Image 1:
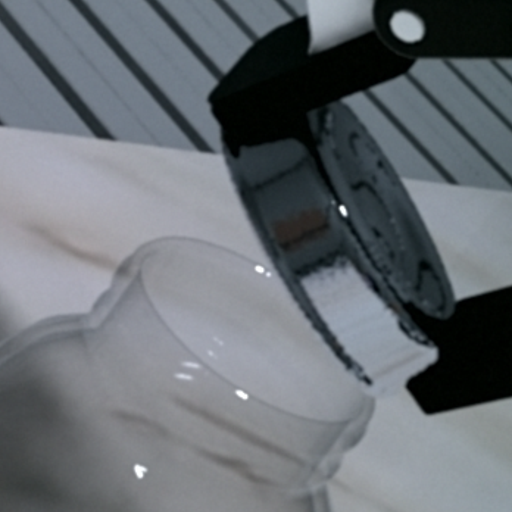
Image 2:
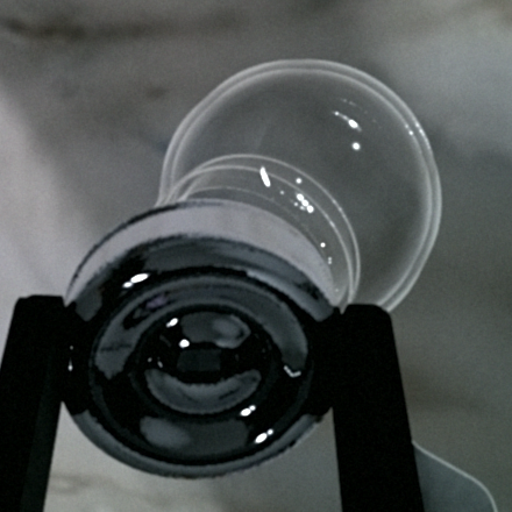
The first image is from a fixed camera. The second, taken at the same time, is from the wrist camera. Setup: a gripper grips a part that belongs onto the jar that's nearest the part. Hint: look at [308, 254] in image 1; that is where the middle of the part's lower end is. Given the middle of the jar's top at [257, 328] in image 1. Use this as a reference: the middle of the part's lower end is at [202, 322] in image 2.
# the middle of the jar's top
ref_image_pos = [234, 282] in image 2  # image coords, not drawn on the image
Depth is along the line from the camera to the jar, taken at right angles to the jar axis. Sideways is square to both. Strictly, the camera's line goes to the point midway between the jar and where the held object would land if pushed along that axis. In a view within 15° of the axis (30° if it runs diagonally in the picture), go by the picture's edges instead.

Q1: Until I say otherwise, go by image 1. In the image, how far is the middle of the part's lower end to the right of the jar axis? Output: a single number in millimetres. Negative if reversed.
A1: -0.2
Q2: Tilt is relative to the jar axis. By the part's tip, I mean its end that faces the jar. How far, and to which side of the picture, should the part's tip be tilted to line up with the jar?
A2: 24° to the right
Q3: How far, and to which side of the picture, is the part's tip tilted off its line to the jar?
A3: 24° to the left
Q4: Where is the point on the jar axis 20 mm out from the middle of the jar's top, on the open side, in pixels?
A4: [323, 235]
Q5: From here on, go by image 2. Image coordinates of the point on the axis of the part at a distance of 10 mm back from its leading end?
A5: [203, 355]
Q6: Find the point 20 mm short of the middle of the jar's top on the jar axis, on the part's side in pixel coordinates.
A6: [194, 334]
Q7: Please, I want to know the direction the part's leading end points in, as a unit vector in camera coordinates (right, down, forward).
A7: [-0.10, -0.33, 0.94]
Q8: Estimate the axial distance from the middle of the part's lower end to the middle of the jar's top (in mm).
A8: 15.9
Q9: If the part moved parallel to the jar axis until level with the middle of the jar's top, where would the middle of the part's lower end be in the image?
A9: [233, 281]
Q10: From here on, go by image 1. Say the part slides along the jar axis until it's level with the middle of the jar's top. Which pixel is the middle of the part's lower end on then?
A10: [256, 328]
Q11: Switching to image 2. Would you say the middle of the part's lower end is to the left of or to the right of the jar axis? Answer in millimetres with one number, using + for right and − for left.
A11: -0.2
